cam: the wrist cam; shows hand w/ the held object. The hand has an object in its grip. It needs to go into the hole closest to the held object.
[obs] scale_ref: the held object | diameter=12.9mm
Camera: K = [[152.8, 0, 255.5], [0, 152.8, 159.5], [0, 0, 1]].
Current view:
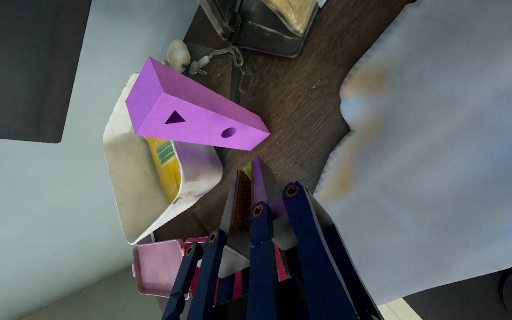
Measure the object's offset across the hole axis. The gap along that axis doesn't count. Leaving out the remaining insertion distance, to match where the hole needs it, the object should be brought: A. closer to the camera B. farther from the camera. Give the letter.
B
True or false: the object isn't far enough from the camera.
True
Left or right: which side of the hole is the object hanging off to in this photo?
right
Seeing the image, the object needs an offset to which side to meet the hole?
The left
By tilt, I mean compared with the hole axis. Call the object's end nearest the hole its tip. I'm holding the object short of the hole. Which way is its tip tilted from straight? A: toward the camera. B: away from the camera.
A
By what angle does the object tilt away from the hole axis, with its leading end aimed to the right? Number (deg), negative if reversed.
-5
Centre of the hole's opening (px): (228, 132)
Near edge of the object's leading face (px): (248, 163)
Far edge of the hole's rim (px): (230, 136)
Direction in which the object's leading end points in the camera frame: [-0.55, -0.82, 0.12]
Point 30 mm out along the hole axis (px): (242, 158)
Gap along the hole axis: 38 mm
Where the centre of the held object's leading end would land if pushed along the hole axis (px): (230, 130)
